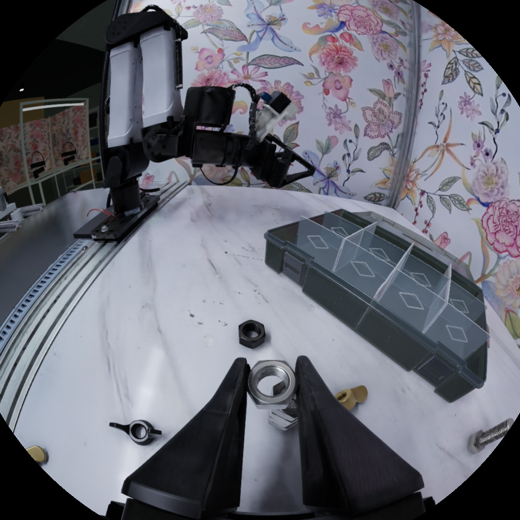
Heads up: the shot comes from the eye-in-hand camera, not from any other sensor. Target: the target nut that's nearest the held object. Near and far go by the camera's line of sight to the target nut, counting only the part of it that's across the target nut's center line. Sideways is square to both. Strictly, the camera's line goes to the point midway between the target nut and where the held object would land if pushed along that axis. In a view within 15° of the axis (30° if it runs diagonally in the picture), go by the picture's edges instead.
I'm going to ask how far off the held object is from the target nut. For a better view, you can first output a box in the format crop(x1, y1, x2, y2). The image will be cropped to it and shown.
crop(190, 320, 350, 480)
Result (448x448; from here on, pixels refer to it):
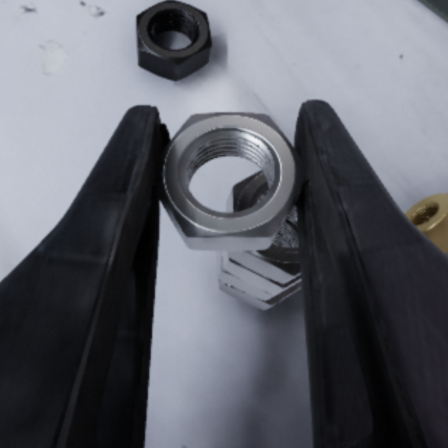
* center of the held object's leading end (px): (228, 192)
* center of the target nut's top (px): (290, 212)
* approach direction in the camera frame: [-0.08, 0.82, 0.57]
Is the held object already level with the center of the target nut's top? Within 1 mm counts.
no
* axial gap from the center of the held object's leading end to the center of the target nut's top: 10.9 mm
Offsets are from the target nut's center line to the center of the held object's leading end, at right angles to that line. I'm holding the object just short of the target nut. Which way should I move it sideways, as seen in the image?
Right.
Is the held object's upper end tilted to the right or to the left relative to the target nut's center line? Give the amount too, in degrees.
left, 5°
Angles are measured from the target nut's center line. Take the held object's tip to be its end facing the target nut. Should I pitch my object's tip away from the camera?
No.
